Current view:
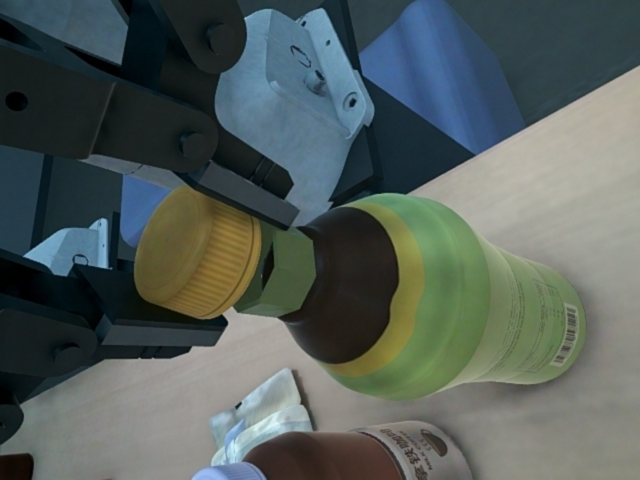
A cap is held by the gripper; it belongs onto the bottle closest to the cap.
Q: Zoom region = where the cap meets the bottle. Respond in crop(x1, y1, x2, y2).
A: crop(140, 180, 330, 370)
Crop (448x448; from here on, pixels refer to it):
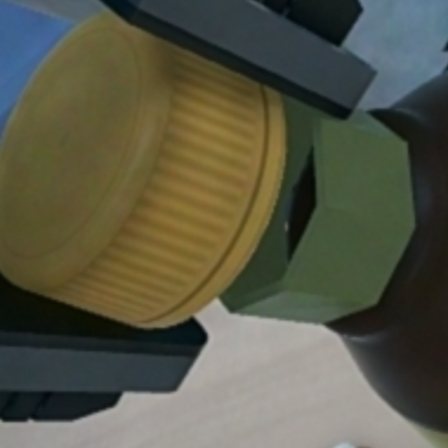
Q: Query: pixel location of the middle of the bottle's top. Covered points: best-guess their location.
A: x=253, y=196
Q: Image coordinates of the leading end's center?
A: x=192, y=189
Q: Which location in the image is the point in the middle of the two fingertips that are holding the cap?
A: x=198, y=179
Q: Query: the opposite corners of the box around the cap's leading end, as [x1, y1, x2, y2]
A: [105, 58, 292, 331]
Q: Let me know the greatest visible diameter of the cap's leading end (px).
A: 288
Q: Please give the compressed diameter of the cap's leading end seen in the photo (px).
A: 161
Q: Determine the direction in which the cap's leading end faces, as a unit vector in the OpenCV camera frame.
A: [0.64, 0.34, 0.69]
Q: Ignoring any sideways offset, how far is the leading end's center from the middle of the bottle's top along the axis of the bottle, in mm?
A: 6.1 mm
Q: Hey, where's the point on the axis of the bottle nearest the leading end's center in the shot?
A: x=207, y=186
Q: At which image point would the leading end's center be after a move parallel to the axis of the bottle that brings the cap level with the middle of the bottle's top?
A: x=238, y=199
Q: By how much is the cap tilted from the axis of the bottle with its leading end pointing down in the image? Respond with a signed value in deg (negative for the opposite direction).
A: +7.9
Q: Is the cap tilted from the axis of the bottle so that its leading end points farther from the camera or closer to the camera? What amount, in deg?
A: 2.8° farther
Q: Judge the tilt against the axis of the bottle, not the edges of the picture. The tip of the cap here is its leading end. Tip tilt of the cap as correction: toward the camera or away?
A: As correction, the tip should be tilted 2.8° toward the camera.
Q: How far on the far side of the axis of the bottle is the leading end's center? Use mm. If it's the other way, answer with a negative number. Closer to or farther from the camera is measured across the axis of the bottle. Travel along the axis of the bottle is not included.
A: +2.8
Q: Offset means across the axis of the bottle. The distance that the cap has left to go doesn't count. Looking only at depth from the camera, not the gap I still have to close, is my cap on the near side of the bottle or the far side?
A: It's on the far side.
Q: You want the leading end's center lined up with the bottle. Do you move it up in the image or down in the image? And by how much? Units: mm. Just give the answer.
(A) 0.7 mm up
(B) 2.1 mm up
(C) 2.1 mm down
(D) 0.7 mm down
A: A
